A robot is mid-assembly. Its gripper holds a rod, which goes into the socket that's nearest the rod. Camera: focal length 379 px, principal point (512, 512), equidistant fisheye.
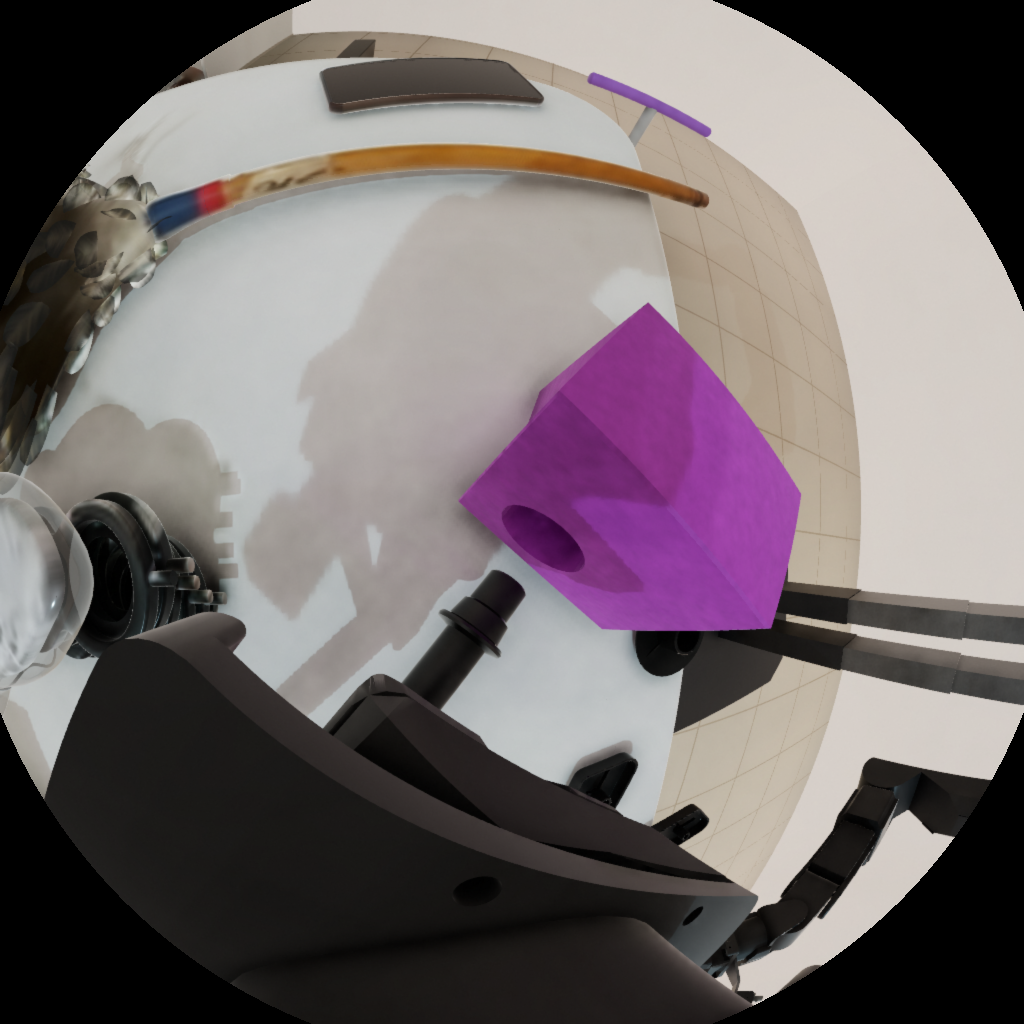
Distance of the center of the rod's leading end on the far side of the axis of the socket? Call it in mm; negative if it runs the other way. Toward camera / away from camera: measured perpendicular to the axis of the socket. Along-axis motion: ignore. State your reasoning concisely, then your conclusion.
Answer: Leading end at (508, 582), socket at (541, 540)
Gap along the axis ≈ 12.5 mm
Pushed straight in, it lands at (528, 555)
Its miss has a component of 19.5 px farther from the camera
Scale that way ≈ 1.15 px/mm
Offset = 19.5 / 1.15 = 17.0 mm
So: +17.0
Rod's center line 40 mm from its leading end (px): (437, 675)
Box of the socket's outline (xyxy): [501, 504, 584, 572]
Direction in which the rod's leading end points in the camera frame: [0.57, -0.70, 0.42]
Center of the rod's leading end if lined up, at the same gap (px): (519, 570)
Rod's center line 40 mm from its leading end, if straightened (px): (437, 674)
